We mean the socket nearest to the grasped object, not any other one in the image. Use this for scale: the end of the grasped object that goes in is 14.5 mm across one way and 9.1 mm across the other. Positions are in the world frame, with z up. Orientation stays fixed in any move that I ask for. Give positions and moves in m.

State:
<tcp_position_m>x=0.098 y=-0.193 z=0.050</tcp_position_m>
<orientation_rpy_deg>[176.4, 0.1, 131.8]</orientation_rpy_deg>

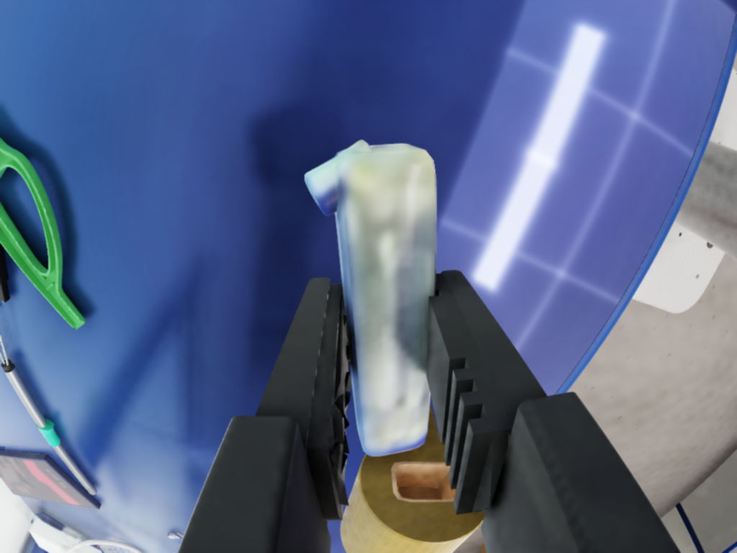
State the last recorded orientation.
[176.4, 0.1, 131.8]
